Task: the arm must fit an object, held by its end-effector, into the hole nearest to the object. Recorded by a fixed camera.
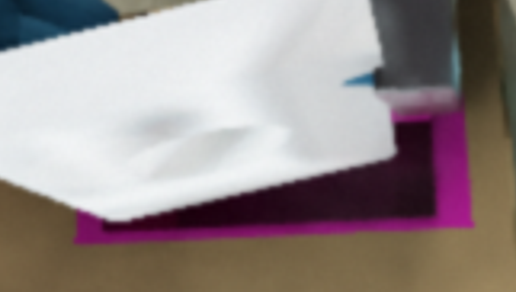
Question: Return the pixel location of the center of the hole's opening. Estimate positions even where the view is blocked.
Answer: (258, 163)

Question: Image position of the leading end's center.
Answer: (248, 156)

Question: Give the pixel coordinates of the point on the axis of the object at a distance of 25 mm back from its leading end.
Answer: (166, 75)

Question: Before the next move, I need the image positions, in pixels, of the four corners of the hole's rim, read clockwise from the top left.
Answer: (107, 118), (429, 88), (437, 217), (101, 233)

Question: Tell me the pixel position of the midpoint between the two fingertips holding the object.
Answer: (208, 105)

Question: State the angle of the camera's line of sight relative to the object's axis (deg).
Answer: 20.8°

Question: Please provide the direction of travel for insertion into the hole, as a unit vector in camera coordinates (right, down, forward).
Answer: [0.33, 0.29, 0.90]

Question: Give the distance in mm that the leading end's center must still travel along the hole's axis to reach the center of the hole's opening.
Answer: 3.0 mm

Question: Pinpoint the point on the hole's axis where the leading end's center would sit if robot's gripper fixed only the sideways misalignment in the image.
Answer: (247, 160)

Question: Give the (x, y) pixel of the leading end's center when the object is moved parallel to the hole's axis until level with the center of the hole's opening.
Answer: (259, 160)

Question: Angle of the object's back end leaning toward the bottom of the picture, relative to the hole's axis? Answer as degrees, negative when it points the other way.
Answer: -9.1

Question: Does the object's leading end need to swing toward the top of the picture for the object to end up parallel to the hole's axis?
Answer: yes

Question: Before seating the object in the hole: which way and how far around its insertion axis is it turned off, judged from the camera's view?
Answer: counterclockwise 11.0°

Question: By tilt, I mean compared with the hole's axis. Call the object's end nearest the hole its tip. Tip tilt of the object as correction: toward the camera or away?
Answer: As correction, the tip should be tilted 5.6° toward the camera.

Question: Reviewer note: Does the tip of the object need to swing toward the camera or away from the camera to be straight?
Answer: The tip needs to swing 5.6° toward the camera.

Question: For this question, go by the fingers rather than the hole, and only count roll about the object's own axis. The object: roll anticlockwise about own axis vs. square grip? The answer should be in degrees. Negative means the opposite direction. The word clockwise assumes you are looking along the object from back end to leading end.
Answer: 11.0
